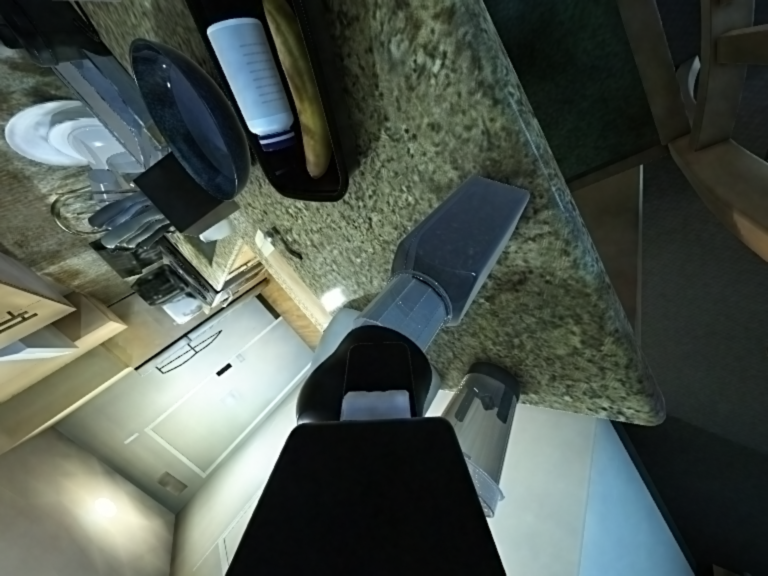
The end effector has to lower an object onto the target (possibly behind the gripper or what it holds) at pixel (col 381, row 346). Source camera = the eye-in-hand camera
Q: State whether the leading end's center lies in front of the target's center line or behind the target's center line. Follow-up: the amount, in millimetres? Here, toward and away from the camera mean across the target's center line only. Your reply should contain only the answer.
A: 8.6 mm in front
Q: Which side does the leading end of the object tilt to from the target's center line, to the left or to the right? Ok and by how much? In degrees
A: 6° left
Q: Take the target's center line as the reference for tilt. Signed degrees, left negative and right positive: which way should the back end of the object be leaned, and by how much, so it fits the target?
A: -6°
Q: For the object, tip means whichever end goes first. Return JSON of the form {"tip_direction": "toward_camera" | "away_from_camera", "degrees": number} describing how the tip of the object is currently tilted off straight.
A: {"tip_direction": "away_from_camera", "degrees": 19}
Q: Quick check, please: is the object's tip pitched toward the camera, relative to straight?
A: No
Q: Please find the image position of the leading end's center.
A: [384, 365]
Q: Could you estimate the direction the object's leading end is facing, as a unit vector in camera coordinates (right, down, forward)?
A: [0.37, -0.45, 0.81]
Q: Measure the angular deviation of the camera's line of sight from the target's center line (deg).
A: 66
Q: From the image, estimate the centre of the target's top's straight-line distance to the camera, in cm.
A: 14.1 cm
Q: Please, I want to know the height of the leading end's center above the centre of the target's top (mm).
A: 10.6
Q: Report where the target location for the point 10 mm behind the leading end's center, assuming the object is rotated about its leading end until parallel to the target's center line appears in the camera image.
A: [371, 382]
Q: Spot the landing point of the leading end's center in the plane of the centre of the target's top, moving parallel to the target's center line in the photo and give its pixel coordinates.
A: [396, 349]
